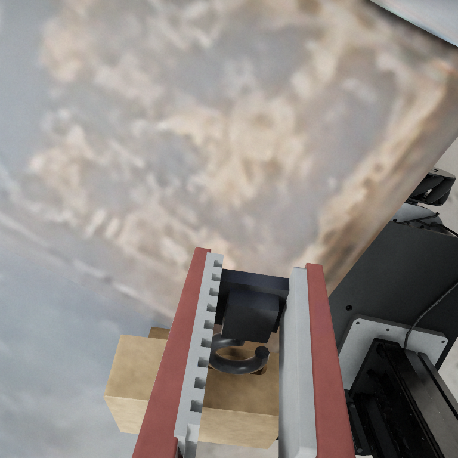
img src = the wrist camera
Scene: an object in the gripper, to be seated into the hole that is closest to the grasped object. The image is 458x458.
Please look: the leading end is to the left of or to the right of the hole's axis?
left
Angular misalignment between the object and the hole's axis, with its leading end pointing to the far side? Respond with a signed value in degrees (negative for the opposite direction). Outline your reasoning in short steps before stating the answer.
Leading end at [230, 370]
30 mm back along its center line: [246, 314]
If it were straight, that would be at [241, 328]
The difference has a component of 14.8 px to the far side
At about 3.49 px/mm, that's 14.8 / 3.49 = 4.2 mm
Its rear end leans asin(4.2 / 30) = 8° that way, so its leading end points to the near side
Answer: -8
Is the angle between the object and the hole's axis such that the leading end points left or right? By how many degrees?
left, 1°
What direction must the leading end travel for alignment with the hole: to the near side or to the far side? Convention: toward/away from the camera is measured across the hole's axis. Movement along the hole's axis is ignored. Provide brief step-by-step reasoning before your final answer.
Leading end at [230, 370], hole at [235, 364]
Gap along the axis ≈ 2.3 mm
Pushed straight in, it lands at [229, 372]
Its miss has a component of 10.1 px to the near side
Scale that way ≈ 3.07 px/mm
Offset = 10.1 / 3.07 = 3.3 mm
Answer: far side
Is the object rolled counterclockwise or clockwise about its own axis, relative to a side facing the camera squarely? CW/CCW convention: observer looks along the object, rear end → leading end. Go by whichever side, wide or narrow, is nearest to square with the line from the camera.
counterclockwise
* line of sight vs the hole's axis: 22°
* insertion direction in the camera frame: [-0.09, 0.64, 0.77]
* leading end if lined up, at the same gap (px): [236, 361]
